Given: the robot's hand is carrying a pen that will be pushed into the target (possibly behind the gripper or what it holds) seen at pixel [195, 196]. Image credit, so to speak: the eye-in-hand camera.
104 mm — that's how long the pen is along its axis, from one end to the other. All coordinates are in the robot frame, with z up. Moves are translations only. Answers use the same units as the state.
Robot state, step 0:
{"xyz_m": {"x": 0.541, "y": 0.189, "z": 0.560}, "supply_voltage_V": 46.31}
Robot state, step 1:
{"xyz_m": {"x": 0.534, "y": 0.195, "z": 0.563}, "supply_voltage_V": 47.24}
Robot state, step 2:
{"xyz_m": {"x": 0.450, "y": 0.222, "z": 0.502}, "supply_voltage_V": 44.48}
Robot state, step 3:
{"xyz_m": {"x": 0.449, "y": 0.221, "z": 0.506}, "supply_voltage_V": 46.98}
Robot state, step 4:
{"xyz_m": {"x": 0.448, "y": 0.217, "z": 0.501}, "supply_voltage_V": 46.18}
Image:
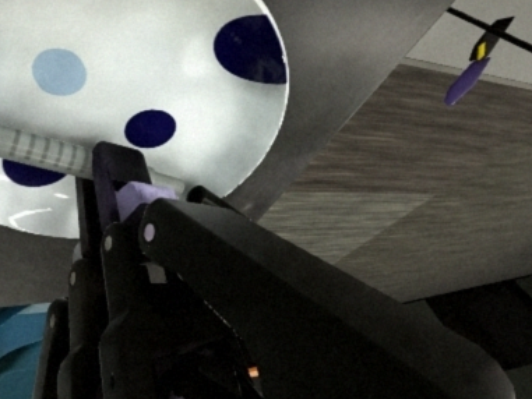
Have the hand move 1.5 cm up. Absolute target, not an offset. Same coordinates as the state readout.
{"x": 0.448, "y": 0.217, "z": 0.516}
